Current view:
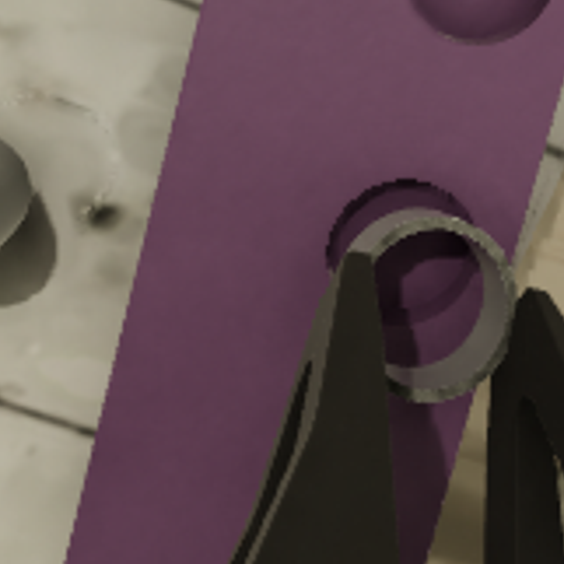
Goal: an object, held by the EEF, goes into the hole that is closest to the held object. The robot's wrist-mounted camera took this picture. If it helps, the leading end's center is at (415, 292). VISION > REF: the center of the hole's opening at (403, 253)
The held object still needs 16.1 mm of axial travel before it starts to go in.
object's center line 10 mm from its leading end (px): (432, 306)
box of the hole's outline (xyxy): [327, 180, 477, 325]
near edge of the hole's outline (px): (381, 183)
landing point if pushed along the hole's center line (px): (403, 253)
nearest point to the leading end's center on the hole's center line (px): (415, 292)
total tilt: 15°
